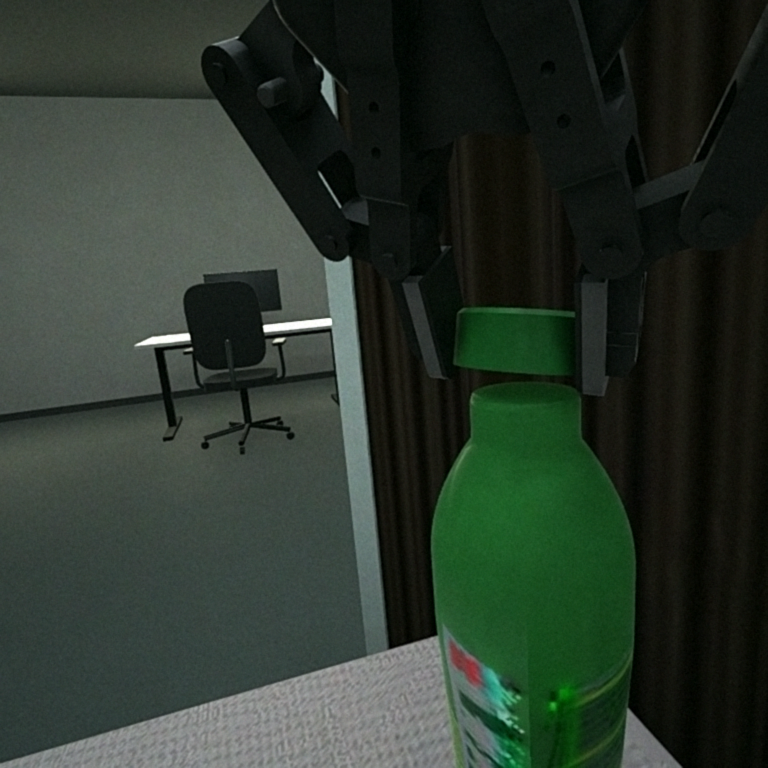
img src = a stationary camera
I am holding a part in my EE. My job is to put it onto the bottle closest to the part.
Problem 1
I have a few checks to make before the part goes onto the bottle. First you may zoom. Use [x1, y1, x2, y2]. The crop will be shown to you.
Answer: [420, 220, 640, 440]
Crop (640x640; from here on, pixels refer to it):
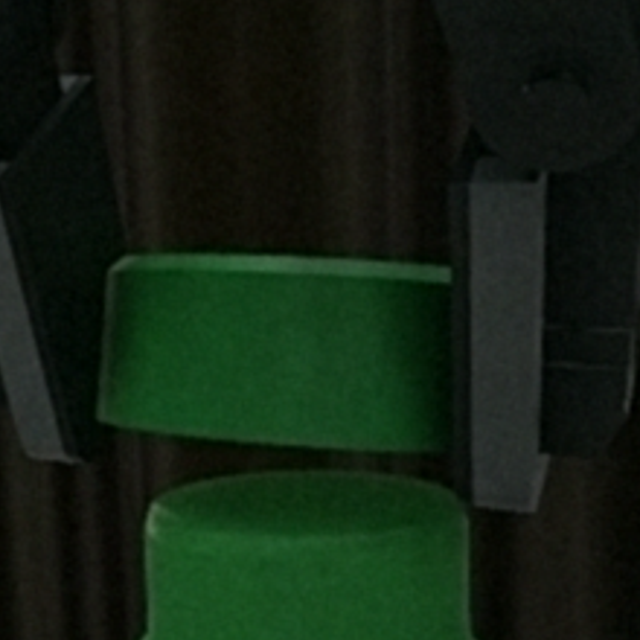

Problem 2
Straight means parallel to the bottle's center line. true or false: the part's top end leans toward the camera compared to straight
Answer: false

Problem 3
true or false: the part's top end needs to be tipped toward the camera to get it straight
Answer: true

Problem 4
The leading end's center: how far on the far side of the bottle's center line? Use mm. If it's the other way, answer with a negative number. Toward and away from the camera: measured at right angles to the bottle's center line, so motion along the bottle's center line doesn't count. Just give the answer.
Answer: -1.4

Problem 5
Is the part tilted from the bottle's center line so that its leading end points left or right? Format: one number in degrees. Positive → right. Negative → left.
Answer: -6.6

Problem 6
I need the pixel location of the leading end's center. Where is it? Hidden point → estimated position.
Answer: (283, 431)

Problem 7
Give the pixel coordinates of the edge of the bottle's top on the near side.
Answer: (302, 541)

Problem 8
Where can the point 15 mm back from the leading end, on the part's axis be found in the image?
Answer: (295, 291)

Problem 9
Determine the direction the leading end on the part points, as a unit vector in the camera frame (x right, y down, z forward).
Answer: [-0.06, 0.99, 0.11]

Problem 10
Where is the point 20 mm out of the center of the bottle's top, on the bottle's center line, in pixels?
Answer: (295, 319)

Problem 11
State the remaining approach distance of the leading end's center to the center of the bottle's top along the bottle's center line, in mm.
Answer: 8.2 mm

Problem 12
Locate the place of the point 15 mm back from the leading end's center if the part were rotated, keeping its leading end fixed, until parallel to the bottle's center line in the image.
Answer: (279, 291)

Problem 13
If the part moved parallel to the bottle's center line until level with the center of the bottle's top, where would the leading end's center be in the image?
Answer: (285, 505)
